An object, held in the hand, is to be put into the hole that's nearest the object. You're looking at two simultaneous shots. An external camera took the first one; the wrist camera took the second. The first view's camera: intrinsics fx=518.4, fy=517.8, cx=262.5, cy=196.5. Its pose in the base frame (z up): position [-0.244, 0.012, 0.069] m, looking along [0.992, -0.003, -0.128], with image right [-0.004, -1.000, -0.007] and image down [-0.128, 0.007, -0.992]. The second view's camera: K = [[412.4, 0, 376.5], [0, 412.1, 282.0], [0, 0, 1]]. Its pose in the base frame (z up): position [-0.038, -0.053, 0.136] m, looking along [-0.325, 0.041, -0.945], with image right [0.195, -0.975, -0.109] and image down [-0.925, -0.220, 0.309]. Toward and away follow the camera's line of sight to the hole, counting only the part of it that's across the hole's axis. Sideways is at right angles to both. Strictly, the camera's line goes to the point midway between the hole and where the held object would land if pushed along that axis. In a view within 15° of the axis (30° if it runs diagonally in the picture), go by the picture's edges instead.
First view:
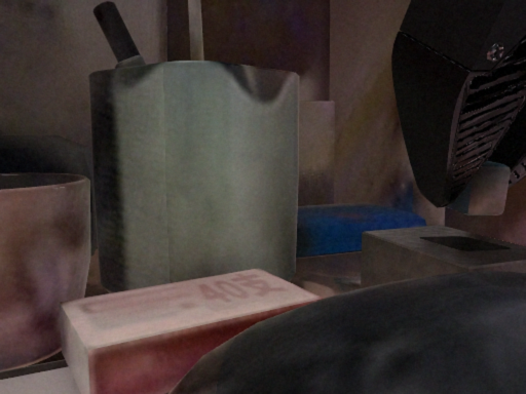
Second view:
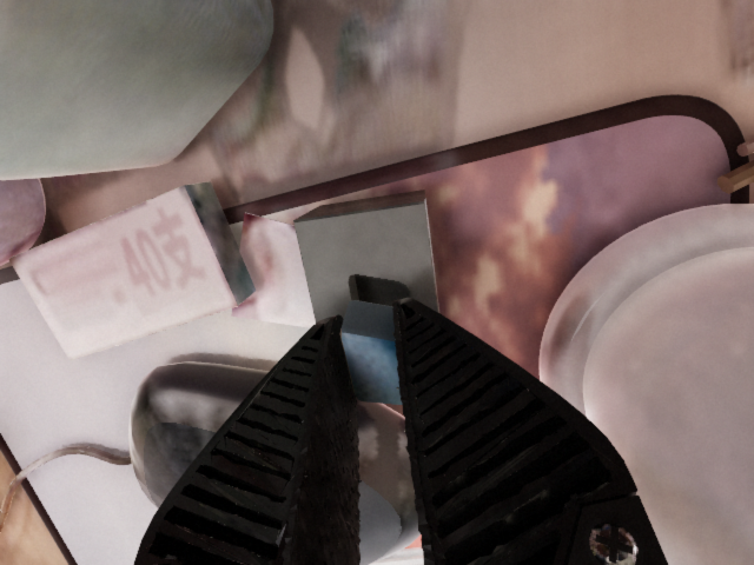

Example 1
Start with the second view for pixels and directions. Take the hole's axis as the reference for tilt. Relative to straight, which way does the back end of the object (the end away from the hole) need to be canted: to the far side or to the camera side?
Camera side
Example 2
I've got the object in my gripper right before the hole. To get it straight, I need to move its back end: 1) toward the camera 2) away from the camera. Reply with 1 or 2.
1
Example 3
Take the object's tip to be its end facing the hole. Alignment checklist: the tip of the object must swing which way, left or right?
right
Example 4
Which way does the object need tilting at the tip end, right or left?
Right
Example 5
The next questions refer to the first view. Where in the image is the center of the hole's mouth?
x=463, y=242
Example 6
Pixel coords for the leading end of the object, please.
x=464, y=209
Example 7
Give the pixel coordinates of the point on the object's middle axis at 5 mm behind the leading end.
x=466, y=193
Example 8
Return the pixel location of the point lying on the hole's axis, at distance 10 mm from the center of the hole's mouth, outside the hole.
x=464, y=211
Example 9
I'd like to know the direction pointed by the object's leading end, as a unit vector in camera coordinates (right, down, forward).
[-0.05, 0.97, 0.23]
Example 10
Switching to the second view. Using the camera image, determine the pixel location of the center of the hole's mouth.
x=384, y=315
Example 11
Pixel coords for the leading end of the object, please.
x=380, y=332
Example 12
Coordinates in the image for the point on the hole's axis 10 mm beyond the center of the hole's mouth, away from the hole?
x=381, y=330
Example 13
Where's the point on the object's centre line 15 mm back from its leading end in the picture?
x=376, y=369
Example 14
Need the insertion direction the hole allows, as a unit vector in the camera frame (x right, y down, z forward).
[0.11, -0.31, 0.94]
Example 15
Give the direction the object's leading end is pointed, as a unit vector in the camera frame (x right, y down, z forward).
[0.08, -0.41, 0.91]
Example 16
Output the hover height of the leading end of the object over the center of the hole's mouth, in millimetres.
10.9 mm
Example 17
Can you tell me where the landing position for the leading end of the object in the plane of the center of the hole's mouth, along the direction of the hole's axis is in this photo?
x=384, y=315
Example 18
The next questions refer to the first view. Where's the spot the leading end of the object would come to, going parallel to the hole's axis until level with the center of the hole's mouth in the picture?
x=463, y=242
